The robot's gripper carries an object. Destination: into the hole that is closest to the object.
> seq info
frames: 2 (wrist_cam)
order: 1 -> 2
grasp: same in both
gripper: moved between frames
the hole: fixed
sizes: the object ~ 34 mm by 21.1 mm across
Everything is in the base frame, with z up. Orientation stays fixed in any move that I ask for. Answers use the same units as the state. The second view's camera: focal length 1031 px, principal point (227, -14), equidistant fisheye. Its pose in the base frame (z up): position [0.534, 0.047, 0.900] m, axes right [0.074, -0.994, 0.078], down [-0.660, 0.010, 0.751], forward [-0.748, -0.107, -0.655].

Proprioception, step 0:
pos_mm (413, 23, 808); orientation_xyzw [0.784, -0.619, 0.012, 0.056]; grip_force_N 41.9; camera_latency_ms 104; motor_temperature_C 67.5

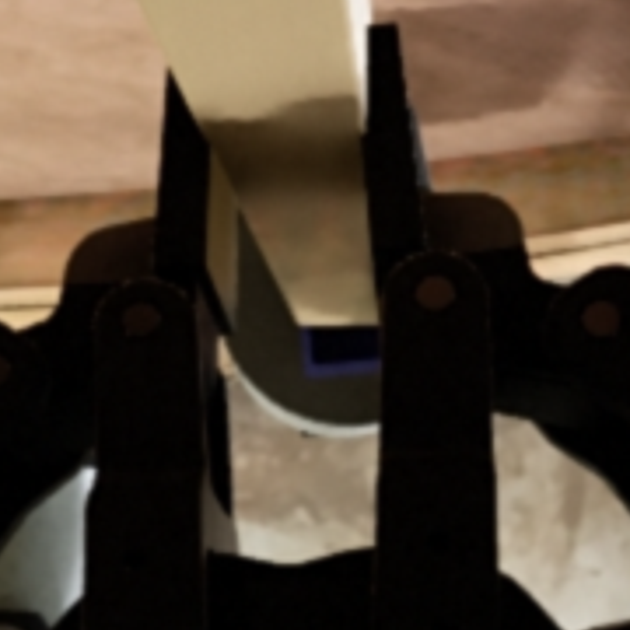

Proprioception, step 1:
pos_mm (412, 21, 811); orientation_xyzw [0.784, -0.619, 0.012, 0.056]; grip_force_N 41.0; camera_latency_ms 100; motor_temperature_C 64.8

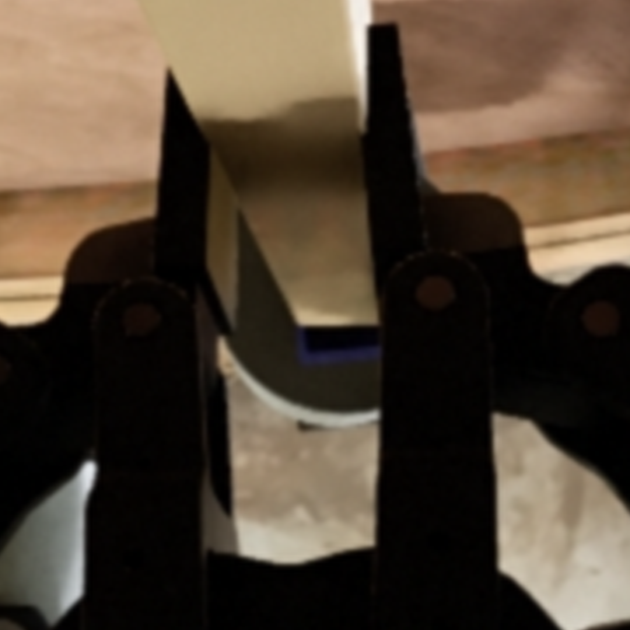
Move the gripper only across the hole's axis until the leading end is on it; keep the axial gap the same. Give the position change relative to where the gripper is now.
(0, -1, 3)
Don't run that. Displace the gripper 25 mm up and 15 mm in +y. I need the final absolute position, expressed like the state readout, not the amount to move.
(412, 36, 836)
